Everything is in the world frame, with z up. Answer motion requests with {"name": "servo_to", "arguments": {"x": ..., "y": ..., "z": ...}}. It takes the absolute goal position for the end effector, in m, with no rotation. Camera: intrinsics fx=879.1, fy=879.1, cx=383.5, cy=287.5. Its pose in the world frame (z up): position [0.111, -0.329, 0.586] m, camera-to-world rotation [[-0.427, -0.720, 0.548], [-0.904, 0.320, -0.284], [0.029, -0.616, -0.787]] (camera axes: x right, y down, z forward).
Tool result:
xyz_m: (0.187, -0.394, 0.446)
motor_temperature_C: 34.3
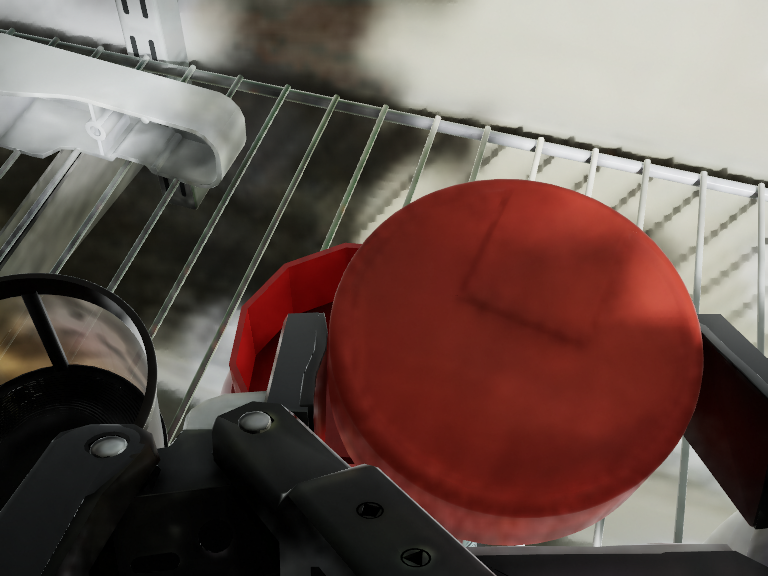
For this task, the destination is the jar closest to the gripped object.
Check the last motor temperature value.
34.3 C
